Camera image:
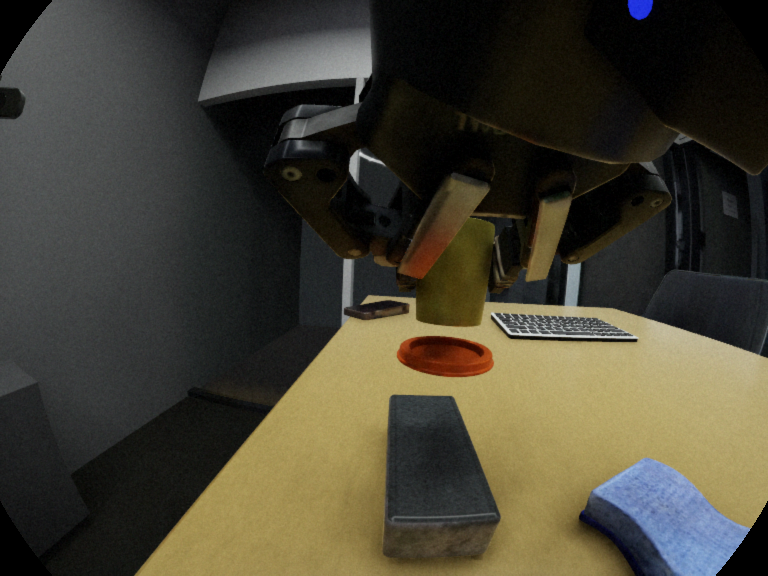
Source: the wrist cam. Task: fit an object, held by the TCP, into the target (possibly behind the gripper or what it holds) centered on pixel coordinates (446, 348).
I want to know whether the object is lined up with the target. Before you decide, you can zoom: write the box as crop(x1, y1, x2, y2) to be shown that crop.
crop(330, 220, 500, 390)
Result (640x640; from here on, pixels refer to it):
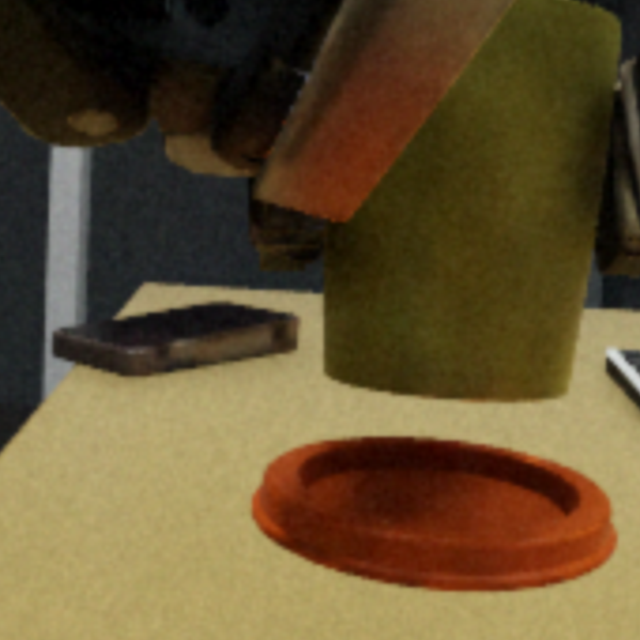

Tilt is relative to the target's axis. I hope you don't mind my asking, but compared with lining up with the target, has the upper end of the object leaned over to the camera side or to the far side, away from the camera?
Far side

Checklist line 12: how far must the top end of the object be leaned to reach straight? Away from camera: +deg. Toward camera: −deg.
-5°

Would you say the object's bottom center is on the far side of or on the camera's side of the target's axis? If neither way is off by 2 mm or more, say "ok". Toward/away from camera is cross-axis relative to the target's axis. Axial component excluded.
Far side

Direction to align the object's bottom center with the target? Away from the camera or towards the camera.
Towards

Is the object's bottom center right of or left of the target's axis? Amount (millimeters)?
Left, 0.4 mm

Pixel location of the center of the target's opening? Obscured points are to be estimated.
[439, 482]

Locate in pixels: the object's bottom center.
[446, 384]

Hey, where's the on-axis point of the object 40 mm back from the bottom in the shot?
[465, 111]

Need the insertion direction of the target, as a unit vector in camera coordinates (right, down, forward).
[-0.05, 0.99, 0.11]

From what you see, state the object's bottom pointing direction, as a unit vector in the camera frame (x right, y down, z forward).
[-0.07, 1.00, 0.02]

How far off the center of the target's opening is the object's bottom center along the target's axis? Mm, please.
11.9 mm

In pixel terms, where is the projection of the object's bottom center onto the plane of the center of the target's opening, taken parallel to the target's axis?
[438, 462]
